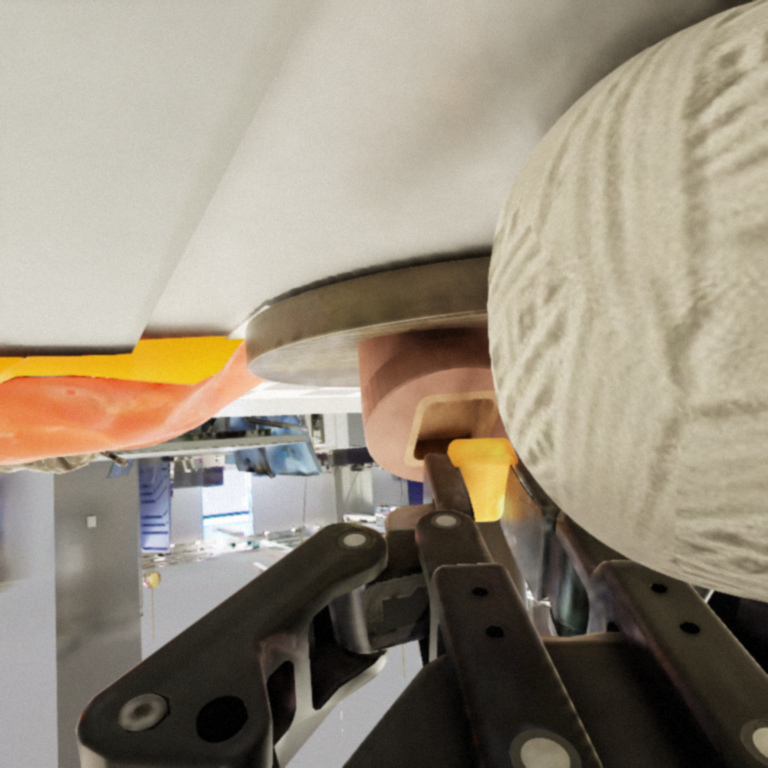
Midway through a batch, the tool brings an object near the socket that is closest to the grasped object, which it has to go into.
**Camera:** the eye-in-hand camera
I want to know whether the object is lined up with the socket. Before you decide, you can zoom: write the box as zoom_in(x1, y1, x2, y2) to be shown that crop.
zoom_in(370, 360, 570, 560)
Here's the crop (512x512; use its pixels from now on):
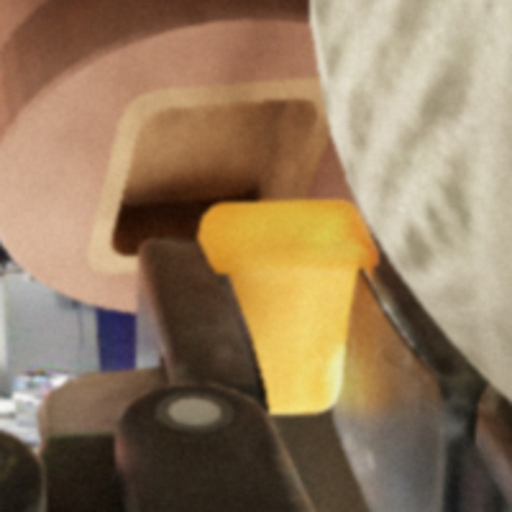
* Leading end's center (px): (263, 274)
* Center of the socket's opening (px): (211, 180)
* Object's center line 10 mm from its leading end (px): (280, 333)
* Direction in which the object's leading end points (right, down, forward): [-0.04, -0.48, 0.88]
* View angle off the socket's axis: 51°
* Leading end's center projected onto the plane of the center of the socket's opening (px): (247, 215)
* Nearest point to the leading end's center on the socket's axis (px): (226, 239)
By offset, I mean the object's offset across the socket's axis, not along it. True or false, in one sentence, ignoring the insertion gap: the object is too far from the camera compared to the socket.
True, it is too far from the camera.
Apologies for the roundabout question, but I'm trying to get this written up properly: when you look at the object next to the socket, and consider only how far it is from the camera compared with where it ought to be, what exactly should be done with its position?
Move it closer to the camera
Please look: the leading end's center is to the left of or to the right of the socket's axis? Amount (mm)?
2.8 mm right
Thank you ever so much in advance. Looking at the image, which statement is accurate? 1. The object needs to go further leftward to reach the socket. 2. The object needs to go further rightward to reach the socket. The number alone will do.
1
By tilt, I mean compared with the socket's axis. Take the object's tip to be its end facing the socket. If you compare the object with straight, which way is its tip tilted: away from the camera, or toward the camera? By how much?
Away from the camera, 16 degrees
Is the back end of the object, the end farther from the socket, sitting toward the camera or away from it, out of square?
Toward the camera
